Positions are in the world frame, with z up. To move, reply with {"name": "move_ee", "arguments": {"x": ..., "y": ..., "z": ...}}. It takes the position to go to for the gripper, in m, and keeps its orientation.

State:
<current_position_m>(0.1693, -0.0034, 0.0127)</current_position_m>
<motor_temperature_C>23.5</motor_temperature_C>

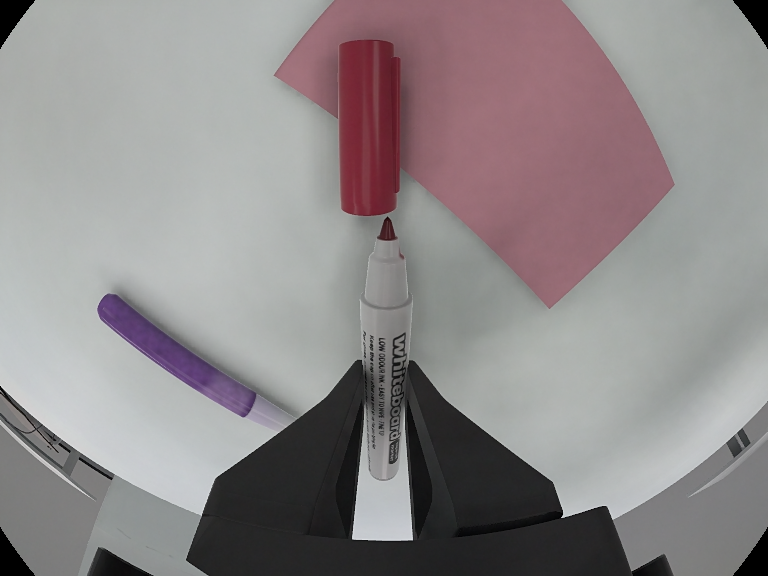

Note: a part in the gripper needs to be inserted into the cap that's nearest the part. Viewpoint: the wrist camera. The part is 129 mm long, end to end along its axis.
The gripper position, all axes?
(0.1693, -0.0034, 0.0127)
